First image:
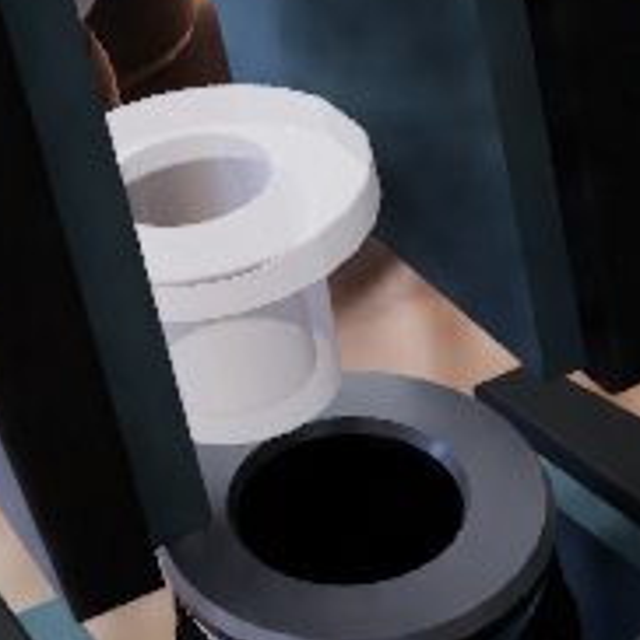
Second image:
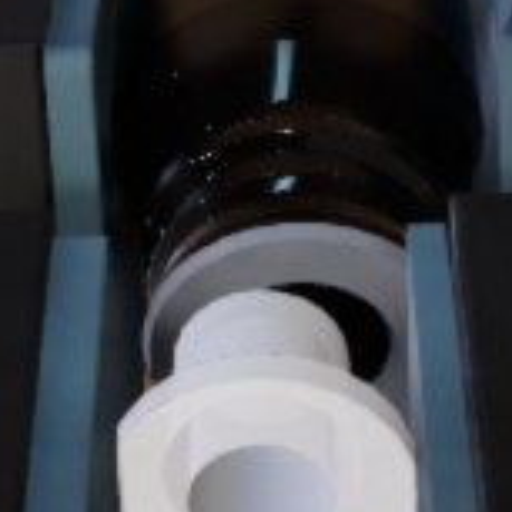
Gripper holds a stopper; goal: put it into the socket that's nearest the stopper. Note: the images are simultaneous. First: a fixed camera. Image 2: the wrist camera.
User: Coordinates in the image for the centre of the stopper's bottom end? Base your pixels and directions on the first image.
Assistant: (240, 381)
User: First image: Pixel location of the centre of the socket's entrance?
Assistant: (346, 498)
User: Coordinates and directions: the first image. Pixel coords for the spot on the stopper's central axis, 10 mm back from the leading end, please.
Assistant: (198, 218)
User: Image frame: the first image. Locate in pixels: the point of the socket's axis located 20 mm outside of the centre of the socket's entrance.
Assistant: (282, 179)
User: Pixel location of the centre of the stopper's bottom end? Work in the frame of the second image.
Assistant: (261, 357)
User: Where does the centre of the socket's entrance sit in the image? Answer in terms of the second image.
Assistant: (301, 353)
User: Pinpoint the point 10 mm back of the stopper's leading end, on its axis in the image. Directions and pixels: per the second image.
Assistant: (262, 473)
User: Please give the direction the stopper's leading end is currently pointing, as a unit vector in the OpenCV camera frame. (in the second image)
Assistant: [0.01, -0.50, 0.86]
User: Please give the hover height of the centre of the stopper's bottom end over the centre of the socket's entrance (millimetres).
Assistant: 5.3 mm
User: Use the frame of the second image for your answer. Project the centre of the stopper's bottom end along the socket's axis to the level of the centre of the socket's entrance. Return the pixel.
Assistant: (260, 295)
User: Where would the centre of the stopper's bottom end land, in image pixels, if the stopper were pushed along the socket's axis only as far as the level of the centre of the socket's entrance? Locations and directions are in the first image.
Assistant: (257, 459)
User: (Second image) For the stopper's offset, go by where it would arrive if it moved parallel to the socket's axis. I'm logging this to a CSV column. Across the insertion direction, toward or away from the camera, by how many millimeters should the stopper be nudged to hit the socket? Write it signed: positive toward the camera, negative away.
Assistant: -4.7
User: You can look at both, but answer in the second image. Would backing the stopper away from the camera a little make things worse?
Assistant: No
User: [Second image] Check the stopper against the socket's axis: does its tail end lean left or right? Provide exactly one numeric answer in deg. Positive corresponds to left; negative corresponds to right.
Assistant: 0
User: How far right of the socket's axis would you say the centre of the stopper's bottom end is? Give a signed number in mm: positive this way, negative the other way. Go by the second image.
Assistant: -2.4
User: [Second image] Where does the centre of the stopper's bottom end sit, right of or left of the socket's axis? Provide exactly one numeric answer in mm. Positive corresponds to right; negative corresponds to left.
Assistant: -2.4
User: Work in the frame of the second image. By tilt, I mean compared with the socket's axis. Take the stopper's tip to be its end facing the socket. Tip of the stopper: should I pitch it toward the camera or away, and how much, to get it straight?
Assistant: Toward, 5°
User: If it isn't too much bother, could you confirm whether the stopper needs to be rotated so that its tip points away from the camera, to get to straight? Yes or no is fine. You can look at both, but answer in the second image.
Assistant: No
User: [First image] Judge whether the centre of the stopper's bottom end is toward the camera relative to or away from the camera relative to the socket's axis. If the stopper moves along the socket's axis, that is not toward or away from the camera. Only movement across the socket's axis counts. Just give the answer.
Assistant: away
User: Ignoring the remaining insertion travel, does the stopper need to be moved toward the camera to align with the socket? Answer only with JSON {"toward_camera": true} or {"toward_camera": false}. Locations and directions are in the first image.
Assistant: {"toward_camera": true}
